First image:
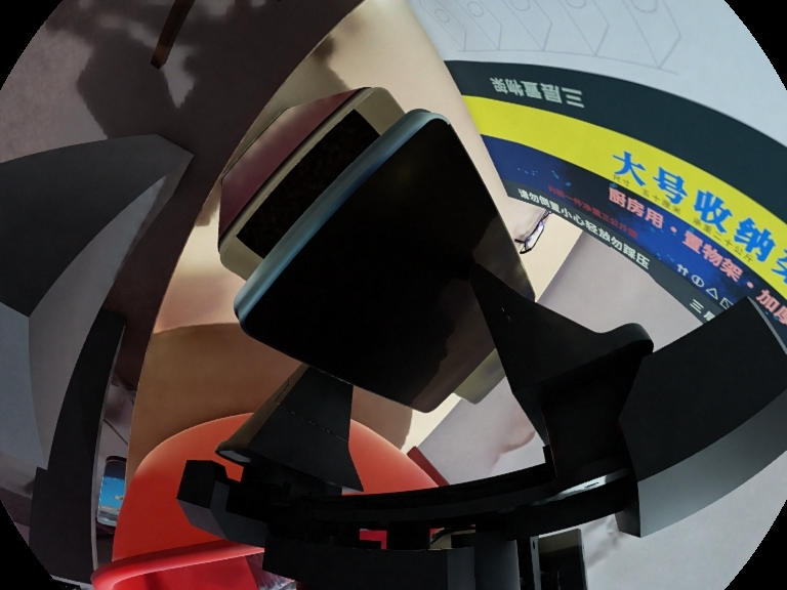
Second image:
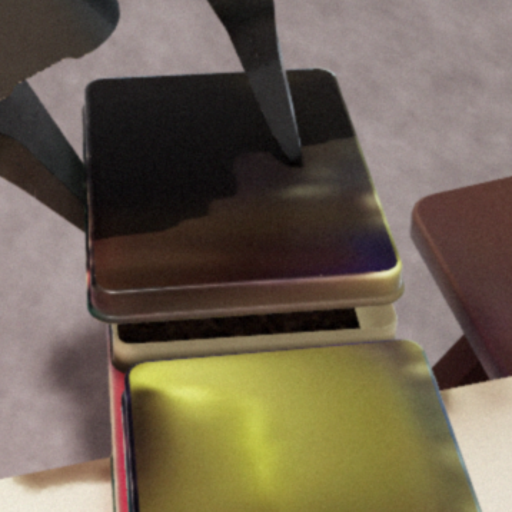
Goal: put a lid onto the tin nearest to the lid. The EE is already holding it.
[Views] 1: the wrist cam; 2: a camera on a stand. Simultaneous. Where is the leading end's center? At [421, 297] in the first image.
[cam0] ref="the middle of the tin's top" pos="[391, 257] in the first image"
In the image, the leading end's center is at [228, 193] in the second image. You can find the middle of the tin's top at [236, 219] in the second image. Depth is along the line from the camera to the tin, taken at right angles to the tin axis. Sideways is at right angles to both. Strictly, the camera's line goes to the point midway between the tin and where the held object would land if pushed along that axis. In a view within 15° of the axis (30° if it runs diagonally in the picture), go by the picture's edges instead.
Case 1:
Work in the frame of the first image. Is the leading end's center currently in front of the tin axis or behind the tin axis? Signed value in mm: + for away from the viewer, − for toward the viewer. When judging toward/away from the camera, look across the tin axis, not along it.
10.9

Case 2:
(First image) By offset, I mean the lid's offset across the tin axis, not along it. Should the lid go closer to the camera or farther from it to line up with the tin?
Closer

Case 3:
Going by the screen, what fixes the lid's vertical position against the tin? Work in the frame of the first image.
Bring it higher

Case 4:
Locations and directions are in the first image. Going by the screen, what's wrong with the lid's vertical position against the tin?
It's low

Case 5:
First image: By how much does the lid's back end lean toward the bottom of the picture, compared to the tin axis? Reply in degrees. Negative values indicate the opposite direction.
0.6

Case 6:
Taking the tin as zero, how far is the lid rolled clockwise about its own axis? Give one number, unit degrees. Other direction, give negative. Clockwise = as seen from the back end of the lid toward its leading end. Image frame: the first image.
0.4

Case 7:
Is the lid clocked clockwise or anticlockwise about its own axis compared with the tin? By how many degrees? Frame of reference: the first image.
Clockwise, 0.4°
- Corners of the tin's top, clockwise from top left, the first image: [381, 79], [499, 259], [398, 370], [212, 260]
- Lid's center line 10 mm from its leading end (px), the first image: [435, 309]
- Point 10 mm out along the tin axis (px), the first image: [403, 266]
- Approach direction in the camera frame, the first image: [-0.49, -0.48, 0.73]
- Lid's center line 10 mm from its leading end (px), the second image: [228, 167]
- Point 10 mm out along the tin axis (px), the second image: [236, 196]
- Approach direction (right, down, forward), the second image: [-0.03, 0.82, 0.57]
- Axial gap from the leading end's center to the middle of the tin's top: 19.7 mm
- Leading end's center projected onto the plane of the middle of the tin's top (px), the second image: [227, 240]
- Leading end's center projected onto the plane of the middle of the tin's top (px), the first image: [398, 277]

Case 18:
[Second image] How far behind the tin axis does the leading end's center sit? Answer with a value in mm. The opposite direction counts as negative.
-11.6
